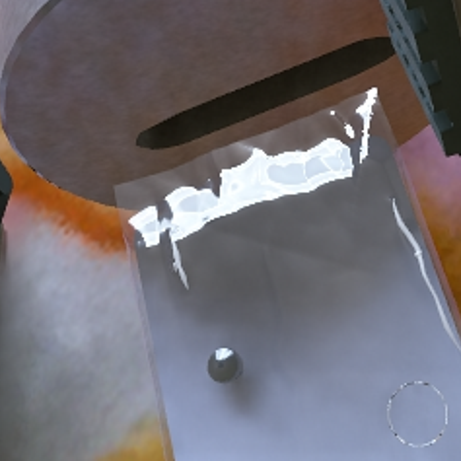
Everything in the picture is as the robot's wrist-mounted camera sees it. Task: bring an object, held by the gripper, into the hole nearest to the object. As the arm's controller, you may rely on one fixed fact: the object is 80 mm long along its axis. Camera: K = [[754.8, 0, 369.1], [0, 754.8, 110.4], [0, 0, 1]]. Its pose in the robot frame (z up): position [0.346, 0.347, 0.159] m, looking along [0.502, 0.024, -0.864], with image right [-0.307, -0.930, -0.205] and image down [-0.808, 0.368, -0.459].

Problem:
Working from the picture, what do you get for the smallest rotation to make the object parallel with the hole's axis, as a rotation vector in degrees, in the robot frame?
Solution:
[0, 5, 1]

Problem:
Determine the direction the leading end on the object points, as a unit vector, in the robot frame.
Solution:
[1.00, -0.02, 0.09]

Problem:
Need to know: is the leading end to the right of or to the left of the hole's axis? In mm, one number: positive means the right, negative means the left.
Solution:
-4.7

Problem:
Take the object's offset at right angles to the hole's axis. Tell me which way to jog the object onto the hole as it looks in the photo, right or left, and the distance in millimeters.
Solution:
Right, 4.7 millimeters

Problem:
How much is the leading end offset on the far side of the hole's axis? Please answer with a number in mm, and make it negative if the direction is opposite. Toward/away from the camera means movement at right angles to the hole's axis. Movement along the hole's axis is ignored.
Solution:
+0.3

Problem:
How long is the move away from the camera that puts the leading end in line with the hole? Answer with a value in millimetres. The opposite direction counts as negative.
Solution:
-0.3
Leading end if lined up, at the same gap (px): (277, 126)
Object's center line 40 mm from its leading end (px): (326, 445)

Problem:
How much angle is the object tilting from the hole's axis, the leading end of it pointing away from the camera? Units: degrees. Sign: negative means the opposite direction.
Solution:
-6

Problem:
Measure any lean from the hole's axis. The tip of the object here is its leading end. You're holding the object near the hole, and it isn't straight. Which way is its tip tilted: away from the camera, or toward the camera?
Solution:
toward
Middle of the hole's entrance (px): (268, 94)
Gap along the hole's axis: 5.4 mm
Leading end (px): (244, 137)
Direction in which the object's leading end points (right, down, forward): [-0.30, -0.86, 0.42]
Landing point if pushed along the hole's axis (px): (235, 104)
